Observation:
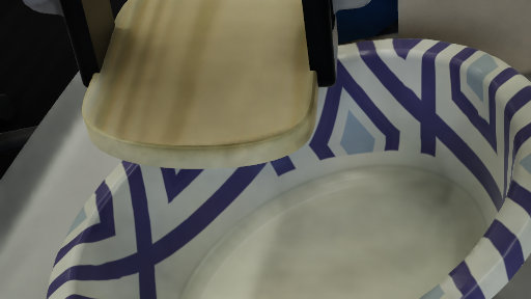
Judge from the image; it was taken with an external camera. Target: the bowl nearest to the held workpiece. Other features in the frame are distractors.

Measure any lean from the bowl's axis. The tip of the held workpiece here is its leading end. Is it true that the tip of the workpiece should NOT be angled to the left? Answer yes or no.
yes
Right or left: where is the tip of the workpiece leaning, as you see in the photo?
left
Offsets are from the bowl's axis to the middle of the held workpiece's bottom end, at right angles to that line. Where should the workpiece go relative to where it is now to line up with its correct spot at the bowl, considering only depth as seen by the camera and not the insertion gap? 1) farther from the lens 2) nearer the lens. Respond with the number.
2
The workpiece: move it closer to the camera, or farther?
Closer
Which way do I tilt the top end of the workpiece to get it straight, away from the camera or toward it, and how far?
Away from the camera, 15 degrees
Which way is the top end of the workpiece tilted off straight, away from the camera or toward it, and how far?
Toward the camera, 15 degrees
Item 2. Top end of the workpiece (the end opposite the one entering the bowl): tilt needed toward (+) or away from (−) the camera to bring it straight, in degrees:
-15°
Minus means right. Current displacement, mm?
3.9 mm
